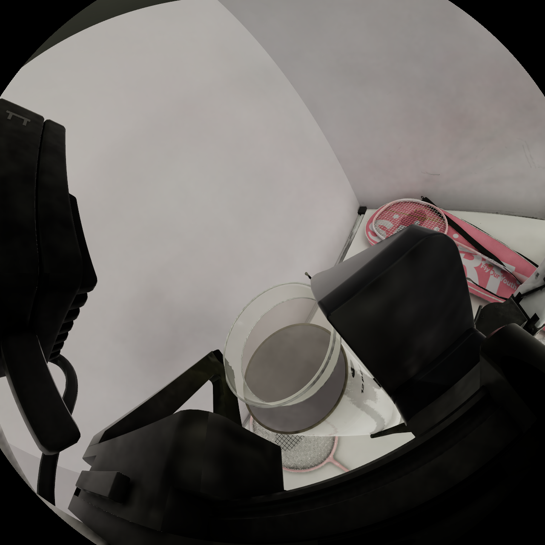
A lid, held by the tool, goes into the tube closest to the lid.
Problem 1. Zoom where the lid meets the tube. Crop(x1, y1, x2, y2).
crop(140, 250, 410, 520)
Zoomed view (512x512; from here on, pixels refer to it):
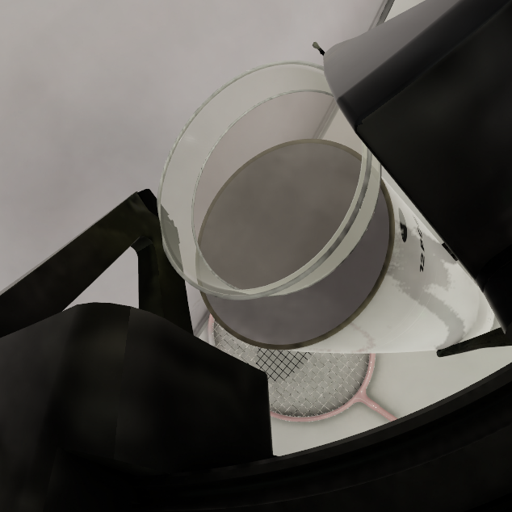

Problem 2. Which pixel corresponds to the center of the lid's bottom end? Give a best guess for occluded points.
[275, 186]

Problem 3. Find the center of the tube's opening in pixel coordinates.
[283, 238]

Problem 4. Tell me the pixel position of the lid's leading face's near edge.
[365, 234]

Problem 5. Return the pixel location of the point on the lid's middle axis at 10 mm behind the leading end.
[255, 174]

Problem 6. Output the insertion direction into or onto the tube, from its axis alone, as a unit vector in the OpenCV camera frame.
[0.55, 0.60, 0.58]

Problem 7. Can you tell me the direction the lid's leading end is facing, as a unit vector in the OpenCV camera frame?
[0.58, 0.56, 0.59]

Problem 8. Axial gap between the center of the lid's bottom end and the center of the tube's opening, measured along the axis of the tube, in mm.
10.8 mm

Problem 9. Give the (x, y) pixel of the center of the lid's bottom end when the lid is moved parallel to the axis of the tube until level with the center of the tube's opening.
[294, 199]

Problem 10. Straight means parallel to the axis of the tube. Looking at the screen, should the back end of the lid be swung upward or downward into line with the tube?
upward

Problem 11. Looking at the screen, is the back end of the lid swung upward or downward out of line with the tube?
downward

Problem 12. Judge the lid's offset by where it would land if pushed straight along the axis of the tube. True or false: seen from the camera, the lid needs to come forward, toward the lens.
True

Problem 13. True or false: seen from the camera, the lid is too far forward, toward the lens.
False
